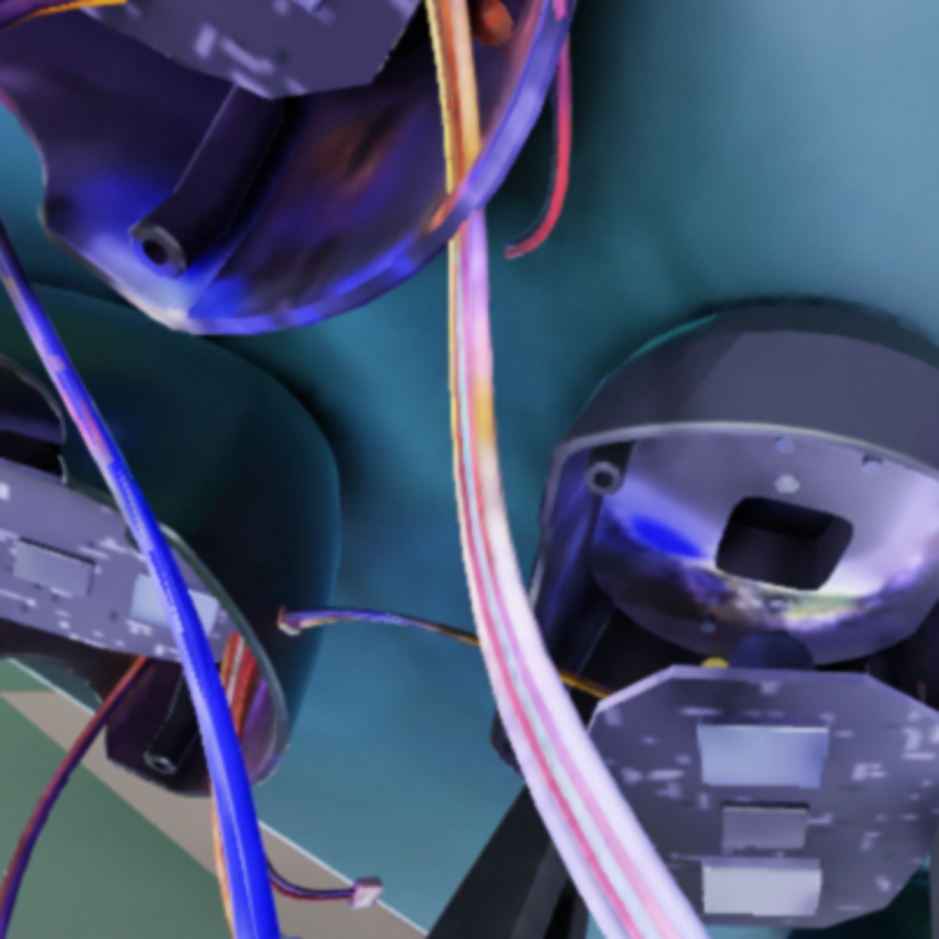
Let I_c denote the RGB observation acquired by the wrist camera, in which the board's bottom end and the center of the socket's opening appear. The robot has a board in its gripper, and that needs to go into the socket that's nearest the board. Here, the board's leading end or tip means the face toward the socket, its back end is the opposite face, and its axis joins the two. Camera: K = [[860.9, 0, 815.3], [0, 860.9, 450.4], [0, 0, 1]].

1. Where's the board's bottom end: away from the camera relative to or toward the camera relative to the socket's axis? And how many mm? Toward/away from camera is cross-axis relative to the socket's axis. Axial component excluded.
Toward, 9.0 mm
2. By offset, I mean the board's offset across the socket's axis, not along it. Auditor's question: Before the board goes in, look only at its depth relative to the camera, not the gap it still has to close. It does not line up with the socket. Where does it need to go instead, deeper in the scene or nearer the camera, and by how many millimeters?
Deeper in the scene, 9.0 mm
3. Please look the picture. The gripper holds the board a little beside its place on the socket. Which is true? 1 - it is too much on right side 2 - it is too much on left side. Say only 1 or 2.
2
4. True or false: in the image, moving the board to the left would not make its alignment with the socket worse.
False
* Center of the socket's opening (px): [782, 546]
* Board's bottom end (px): [771, 652]
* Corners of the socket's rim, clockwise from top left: [739, 490], [862, 520], [820, 595], [707, 570]
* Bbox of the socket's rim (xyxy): [707, 490, 862, 595]
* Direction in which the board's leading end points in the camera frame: [0.00, -0.68, 0.74]
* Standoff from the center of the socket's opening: 27.7 mm
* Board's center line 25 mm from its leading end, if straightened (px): [761, 830]
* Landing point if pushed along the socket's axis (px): [779, 509]
